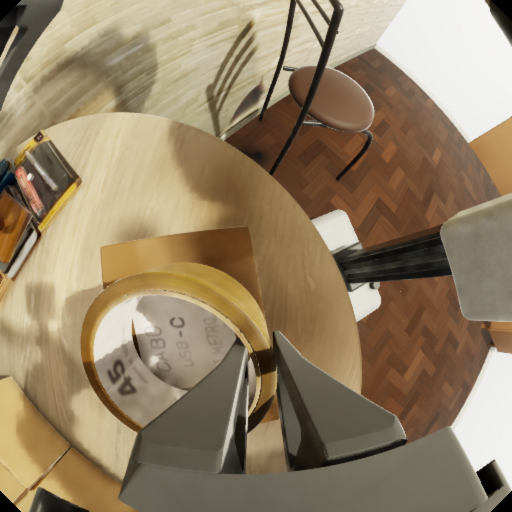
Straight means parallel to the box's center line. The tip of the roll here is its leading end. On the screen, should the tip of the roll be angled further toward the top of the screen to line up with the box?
No
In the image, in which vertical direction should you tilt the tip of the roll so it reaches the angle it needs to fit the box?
Down
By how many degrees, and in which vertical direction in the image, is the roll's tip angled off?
11.5° up
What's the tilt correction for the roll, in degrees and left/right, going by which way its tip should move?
6.7° left
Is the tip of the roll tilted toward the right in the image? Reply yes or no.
yes
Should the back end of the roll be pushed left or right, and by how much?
Right, 6.7°
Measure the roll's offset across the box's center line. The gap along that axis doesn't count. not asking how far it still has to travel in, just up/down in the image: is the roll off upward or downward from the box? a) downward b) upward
b
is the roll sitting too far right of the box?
yes
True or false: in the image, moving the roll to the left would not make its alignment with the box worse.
True
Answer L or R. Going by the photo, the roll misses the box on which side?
R
